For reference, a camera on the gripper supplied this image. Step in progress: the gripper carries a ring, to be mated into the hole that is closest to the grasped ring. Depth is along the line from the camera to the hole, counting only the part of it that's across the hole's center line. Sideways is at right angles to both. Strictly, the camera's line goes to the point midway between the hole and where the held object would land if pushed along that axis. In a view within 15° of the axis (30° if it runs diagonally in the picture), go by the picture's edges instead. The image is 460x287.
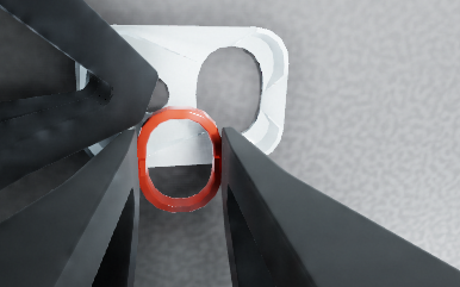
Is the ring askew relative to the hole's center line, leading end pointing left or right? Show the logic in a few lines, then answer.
Leading end at (180, 157)
10 mm back along its center line: (180, 175)
If it were straight, that would be at (185, 173)
The difference has a component of 5.5 px left
At about 4.28 px/mm, that's 5.5 / 4.28 = 1.3 mm
Its back end leans asin(1.3 / 10) = 7° that way, so its leading end points right
So: right

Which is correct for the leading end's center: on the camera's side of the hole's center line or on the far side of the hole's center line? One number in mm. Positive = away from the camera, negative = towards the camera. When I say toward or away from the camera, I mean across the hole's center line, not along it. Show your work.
Leading end at (180, 157), hole at (186, 99)
Gap along the axis ≈ 3.1 mm
Pushed straight in, it lands at (178, 153)
Its miss has a component of 45.9 px away from the camera
Scale that way ≈ 3.64 px/mm
Offset = 45.9 / 3.64 = 12.6 mm
So: +12.6
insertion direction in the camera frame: [-0.22, -0.30, 0.93]
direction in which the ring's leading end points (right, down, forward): [-0.10, -0.35, 0.93]
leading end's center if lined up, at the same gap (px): (188, 102)
